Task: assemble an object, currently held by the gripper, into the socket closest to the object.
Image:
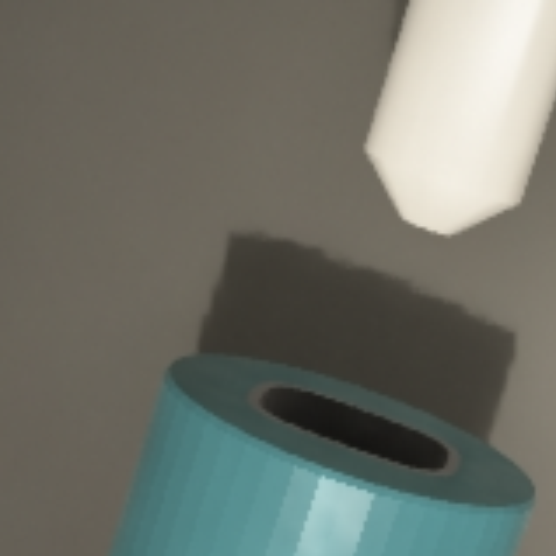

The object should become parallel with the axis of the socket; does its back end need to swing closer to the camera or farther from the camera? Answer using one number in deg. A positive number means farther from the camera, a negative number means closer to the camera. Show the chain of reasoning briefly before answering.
If it were straight, the object would be seen about 83° from end-on
It's seen about 81° from end-on
Its back end leans 83 - 81 = 2° closer to the camera, so its leading end points farther from the camera
So: 2
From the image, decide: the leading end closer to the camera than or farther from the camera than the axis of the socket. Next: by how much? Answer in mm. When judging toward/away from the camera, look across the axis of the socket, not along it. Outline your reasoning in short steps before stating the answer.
Leading end at (427, 224), socket at (356, 427)
Gap along the axis ≈ 17.7 mm
Pushed straight in, it lands at (353, 442)
Its miss has a component of 15.4 px closer to the camera
Scale that way ≈ 2.97 px/mm
Offset = 15.4 / 2.97 = 5.2 mm
So: Closer, 5.2 mm
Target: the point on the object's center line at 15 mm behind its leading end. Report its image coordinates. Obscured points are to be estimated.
(491, 25)
